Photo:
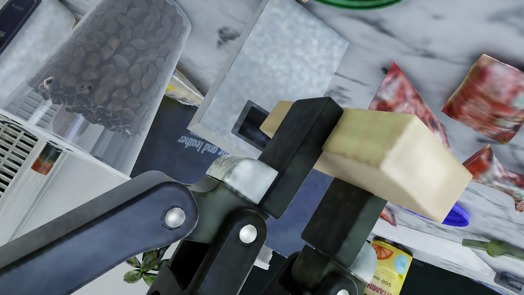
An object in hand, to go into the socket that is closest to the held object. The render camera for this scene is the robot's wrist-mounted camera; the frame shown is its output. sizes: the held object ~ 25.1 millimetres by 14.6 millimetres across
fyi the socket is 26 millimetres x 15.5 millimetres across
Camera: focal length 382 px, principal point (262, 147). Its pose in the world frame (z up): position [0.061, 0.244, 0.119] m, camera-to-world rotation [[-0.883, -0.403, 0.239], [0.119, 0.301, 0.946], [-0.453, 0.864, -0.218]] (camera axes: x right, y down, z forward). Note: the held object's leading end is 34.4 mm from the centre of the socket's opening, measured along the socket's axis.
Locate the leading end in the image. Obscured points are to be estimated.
(290, 132)
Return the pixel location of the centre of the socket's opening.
(266, 132)
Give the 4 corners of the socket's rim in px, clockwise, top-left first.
(251, 105), (293, 132), (280, 158), (237, 132)
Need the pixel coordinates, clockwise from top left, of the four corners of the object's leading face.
(279, 99), (321, 136), (301, 163), (258, 128)
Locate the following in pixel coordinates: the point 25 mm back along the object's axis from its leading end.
(320, 140)
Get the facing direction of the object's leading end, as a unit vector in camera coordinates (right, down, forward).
[-0.35, -0.16, 0.92]
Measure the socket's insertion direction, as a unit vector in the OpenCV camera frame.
[-0.37, 0.04, 0.93]
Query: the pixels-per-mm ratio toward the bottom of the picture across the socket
2.0
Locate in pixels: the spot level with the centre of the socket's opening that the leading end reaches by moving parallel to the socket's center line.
(260, 137)
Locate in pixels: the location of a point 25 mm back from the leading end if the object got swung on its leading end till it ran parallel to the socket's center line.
(321, 126)
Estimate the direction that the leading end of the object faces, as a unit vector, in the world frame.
[0.60, 0.78, -0.18]
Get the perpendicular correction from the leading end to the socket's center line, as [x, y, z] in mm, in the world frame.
[-1.0, 0.6, -3.9]
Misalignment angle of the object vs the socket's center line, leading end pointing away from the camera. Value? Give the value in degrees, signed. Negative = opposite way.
3
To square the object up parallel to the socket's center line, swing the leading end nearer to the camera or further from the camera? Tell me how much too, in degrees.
3° nearer
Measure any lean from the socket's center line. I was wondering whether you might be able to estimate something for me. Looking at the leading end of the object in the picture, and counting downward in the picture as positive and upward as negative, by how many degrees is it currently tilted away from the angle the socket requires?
-11°
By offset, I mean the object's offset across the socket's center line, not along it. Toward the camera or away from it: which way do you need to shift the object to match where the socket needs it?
Away
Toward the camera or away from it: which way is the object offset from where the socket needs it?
Toward
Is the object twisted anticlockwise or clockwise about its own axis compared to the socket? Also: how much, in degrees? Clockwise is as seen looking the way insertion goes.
6° clockwise
